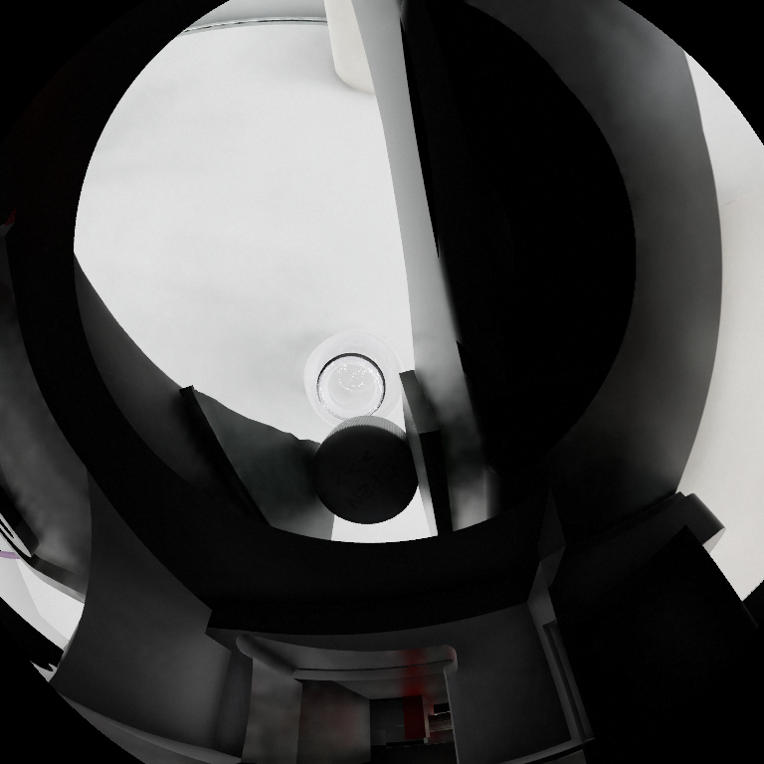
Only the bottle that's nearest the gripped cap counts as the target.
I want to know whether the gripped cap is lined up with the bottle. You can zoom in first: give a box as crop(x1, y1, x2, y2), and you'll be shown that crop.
crop(270, 320, 480, 530)
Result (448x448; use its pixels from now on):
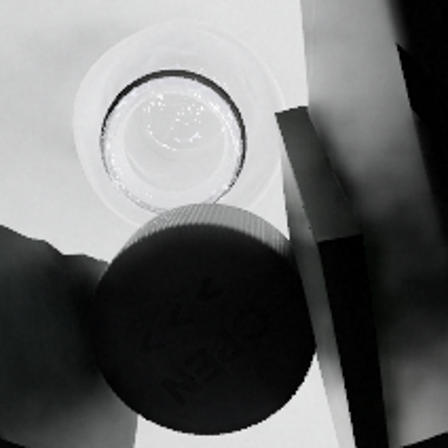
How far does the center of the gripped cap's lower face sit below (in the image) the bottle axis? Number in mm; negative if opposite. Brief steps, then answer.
Leading end at (209, 303), bottle at (171, 152)
Gap along the axis ≈ 31.1 mm
Pushed straight on, it lands at (205, 247)
Its miss has a component of 95.8 px down in the image
Scale that way ≈ 5.22 px/mm
Offset = 95.8 / 5.22 = 18.4 mm
Answer: 18.4
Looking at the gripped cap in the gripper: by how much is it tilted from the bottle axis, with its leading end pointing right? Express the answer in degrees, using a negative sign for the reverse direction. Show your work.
Leading end at (209, 303)
10 mm back along its center line: (203, 327)
If it were straight, that would be at (211, 329)
The difference has a component of 7.7 px left
At about 7.63 px/mm, that's 7.7 / 7.63 = 1.0 mm
Its back end leans asin(1.0 / 10) = 6° that way, so its leading end points right
Answer: 6
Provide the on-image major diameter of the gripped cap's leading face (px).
204
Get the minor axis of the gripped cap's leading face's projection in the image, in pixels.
191
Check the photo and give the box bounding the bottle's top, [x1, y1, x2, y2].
[105, 86, 236, 217]
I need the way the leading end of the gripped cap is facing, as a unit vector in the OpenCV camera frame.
[0.04, -0.07, 1.00]
